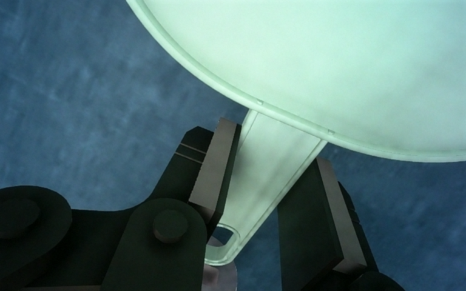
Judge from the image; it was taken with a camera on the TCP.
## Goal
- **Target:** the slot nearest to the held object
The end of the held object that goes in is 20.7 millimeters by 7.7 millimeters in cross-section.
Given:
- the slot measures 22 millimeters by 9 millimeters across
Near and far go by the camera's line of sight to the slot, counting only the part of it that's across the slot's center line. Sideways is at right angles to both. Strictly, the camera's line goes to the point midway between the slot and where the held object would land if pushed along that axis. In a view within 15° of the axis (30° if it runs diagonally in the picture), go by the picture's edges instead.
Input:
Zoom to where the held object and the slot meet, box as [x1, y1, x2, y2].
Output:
[110, 81, 320, 291]
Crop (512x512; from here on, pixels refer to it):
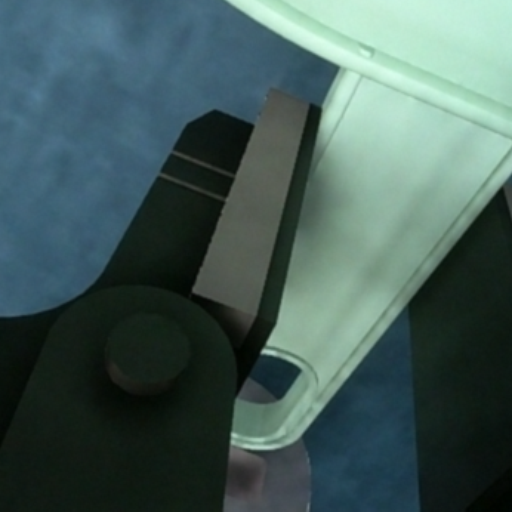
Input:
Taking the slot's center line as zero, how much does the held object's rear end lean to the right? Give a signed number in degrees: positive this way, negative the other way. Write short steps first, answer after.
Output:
Leading end at x=232, y=426
50 mm back along its center line: x=343, y=247
If it were straight, that would be at x=340, y=243
The difference has a component of 4.9 px to the right
At about 7.41 px/mm, that's 4.9 / 7.41 = 0.7 mm
Its rear end leans asin(0.7 / 50) = 1° that way, so its leading end points to the left
=> 1
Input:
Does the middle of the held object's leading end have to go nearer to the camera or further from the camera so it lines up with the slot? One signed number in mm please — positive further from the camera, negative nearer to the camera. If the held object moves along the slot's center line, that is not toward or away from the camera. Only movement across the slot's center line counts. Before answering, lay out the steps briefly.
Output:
Leading end at x=232, y=426, slot at x=207, y=462
Gap along the axis ≈ 8.3 mm
Pushed straight in, it lands at x=219, y=448
Its miss has a component of 17.5 px further from the camera
Scale that way ≈ 5.14 px/mm
Offset = 17.5 / 5.14 = 3.4 mm
=> -3.4
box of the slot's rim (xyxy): [142, 419, 268, 506]
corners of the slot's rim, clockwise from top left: x=159, y=419, x=268, y=459, x=258, y=506, x=142, y=465
